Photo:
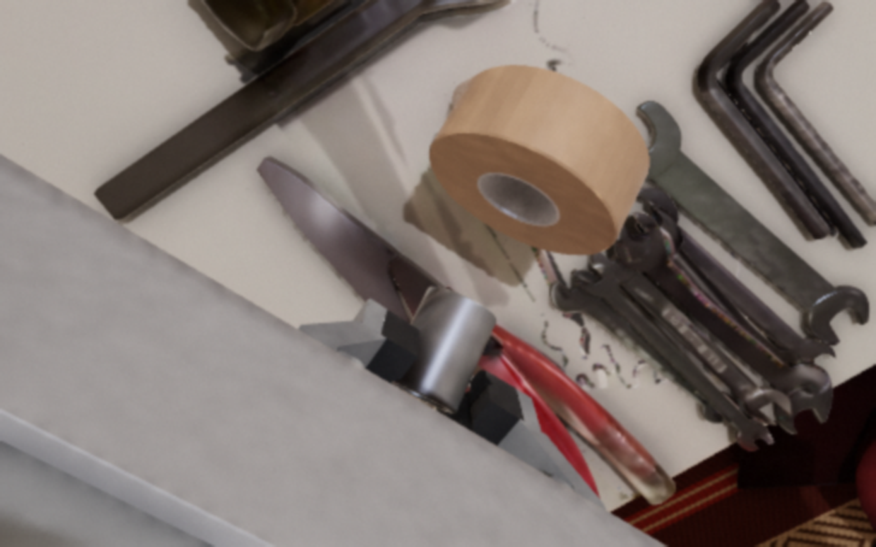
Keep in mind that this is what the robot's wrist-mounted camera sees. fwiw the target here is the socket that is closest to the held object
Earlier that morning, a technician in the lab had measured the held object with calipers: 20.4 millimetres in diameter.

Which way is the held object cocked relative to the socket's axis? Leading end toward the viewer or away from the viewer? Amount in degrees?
0°
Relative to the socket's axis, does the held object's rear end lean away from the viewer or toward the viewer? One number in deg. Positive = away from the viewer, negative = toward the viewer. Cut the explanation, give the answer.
0
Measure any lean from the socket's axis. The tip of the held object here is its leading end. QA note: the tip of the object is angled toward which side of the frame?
Left
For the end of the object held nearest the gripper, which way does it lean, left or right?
right
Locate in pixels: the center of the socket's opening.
[517, 200]
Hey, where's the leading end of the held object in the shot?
[462, 303]
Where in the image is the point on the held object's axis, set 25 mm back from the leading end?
[421, 391]
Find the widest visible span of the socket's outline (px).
83 px
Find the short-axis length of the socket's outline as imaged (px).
36 px
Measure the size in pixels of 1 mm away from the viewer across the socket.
1.5
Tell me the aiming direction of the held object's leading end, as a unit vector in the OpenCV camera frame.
[0.43, -0.87, 0.25]
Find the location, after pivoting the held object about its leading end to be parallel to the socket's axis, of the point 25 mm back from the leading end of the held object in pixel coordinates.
[416, 388]
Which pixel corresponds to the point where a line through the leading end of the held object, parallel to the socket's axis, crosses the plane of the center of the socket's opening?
[519, 198]
